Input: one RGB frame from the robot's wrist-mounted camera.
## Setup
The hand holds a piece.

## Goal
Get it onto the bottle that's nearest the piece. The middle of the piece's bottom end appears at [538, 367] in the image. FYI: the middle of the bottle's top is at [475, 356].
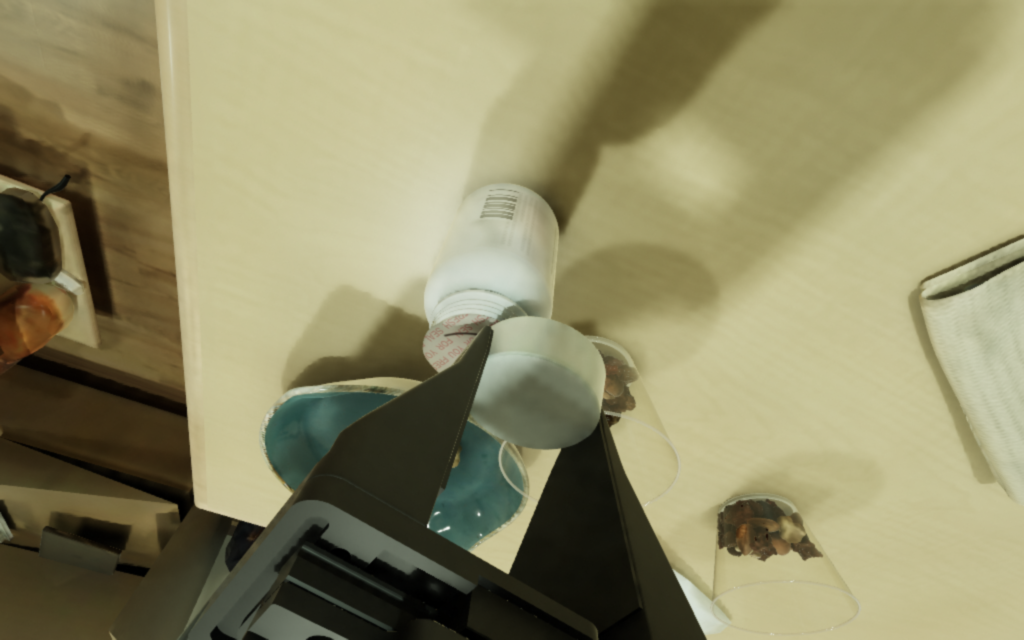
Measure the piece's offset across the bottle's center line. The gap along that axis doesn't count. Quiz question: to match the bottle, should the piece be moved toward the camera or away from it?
Away from it
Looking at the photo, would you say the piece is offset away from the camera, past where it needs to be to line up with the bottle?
No
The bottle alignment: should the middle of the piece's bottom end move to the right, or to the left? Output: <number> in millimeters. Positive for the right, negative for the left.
-22.0
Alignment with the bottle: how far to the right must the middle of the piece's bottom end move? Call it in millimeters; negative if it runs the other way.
-22.0
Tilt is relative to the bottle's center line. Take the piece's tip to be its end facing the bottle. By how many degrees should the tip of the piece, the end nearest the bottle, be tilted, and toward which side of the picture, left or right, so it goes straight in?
6.9° to the left
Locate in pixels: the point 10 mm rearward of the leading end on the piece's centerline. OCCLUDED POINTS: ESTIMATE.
[532, 389]
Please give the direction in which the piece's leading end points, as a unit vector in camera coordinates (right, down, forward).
[0.24, -0.62, 0.75]
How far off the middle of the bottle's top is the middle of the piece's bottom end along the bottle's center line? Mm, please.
5.3 mm
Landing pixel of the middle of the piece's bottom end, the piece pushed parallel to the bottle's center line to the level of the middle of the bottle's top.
[540, 356]
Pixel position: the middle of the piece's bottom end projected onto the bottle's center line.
[472, 367]
